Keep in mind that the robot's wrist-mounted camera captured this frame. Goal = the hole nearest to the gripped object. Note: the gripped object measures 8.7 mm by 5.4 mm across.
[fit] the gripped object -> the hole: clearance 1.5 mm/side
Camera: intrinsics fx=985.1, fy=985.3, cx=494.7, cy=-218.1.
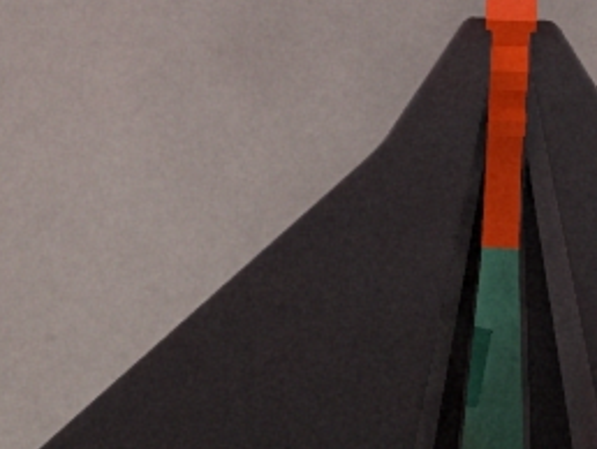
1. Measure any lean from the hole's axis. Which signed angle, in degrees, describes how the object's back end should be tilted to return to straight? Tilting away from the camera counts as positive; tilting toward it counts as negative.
+7°

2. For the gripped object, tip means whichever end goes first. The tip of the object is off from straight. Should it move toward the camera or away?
toward

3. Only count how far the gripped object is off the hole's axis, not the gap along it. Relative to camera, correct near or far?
Near
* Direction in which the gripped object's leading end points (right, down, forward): [-0.04, 0.93, 0.37]
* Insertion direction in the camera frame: [-0.14, 0.96, 0.26]

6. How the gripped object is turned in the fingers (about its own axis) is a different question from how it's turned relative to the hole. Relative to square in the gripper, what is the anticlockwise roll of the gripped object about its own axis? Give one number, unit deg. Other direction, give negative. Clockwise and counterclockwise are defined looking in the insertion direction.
1
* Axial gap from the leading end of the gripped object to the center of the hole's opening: 14.3 mm
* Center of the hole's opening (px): [451, 359]
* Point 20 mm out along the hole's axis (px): [473, 220]

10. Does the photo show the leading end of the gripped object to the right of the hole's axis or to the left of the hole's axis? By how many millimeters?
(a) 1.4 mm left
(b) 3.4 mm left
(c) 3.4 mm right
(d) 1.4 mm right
c

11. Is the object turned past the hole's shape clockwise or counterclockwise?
counterclockwise

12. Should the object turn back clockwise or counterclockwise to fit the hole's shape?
clockwise

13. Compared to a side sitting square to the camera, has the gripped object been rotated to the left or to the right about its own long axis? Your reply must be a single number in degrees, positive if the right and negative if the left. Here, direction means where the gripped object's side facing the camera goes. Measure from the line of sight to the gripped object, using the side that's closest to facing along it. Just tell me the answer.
2
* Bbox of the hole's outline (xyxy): [406, 315, 492, 408]

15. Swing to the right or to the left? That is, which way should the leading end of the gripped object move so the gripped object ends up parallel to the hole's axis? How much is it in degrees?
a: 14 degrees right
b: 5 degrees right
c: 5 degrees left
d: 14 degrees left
c

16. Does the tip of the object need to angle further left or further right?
Further left
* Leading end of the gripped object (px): [498, 241]
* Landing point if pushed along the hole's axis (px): [482, 337]
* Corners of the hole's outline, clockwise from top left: [428, 315], [492, 330], [477, 408], [406, 391]
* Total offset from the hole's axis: 5.4 mm
